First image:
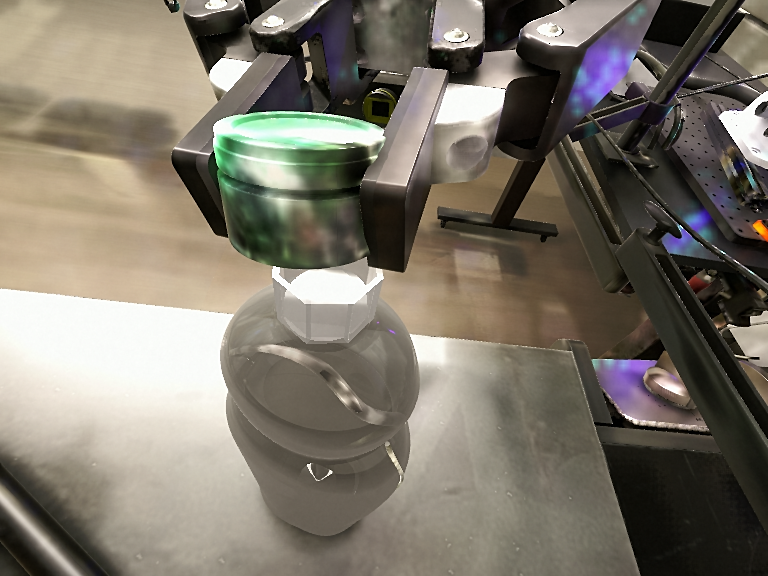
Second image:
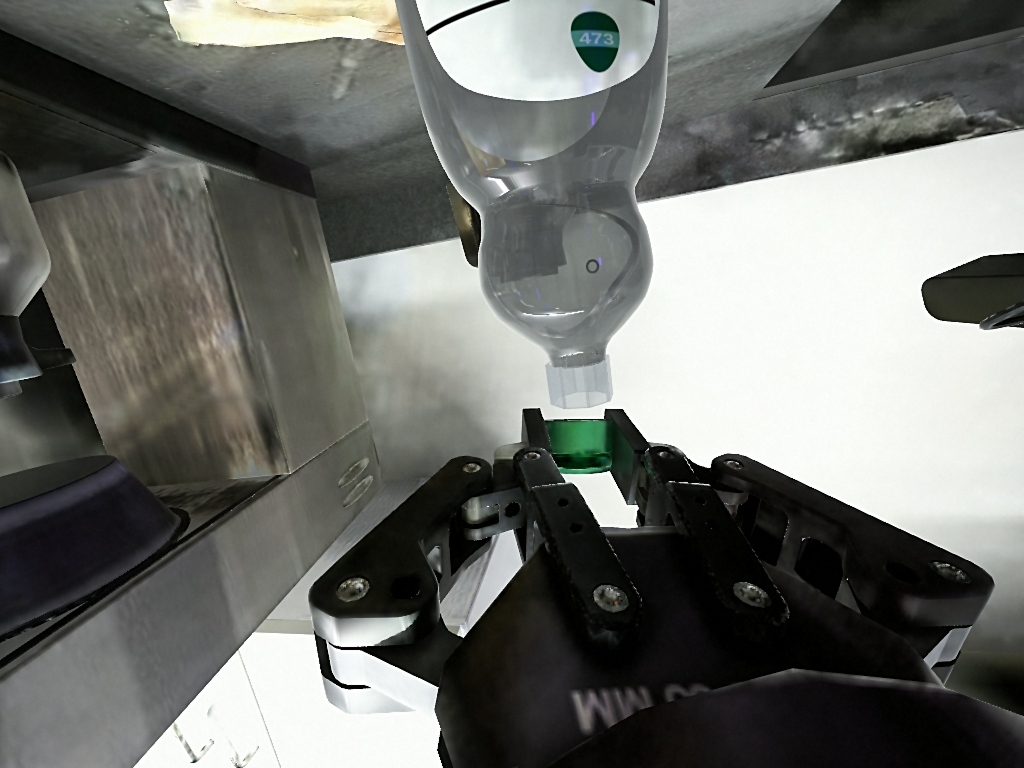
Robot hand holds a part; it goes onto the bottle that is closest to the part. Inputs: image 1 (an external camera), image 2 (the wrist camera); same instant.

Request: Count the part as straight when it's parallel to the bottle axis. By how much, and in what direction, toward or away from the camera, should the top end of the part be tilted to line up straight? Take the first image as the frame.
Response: 19° toward the camera
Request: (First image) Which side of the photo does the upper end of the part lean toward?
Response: The left.
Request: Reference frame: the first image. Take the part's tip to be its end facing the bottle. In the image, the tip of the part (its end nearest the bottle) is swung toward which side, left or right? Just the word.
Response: right
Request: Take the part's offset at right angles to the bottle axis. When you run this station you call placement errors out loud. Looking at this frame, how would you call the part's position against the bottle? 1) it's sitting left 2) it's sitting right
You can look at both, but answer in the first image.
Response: 1
